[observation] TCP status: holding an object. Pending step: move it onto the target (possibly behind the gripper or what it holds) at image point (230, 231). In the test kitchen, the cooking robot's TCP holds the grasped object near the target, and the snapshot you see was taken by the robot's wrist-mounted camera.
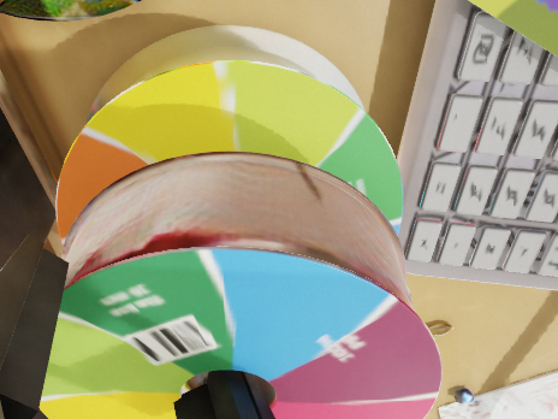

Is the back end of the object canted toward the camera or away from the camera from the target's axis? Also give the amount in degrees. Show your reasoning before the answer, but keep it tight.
If it were straight, the object would be seen about 45° from end-on
It's seen about 49° from end-on
Its back end leans 49 - 45 = 4° away from the camera, so its leading end points toward the camera
=> Away, 4°
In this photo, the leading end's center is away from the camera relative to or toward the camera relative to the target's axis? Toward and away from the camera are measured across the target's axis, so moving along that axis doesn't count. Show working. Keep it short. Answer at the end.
Leading end at (231, 293), target at (230, 231)
Gap along the axis ≈ 22.9 mm
Pushed straight on, it lands at (229, 252)
Its miss has a component of 20.4 px away from the camera
Scale that way ≈ 2.03 px/mm
Offset = 20.4 / 2.03 = 10.0 mm
=> Away
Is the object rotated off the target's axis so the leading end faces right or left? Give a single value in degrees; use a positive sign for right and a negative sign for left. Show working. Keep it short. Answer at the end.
Leading end at (231, 293)
20 mm back along its center line: (230, 341)
If it were straight, that would be at (233, 338)
The difference has a component of 3.7 px left
At about 3.11 px/mm, that's 3.7 / 3.11 = 1.2 mm
Its back end leans asin(1.2 / 20) = 3° that way, so its leading end points right
=> +3
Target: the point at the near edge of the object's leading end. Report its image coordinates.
(223, 150)
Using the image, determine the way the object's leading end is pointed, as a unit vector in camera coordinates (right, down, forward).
[0.04, -0.64, 0.77]
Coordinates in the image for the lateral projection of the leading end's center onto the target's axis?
(232, 272)
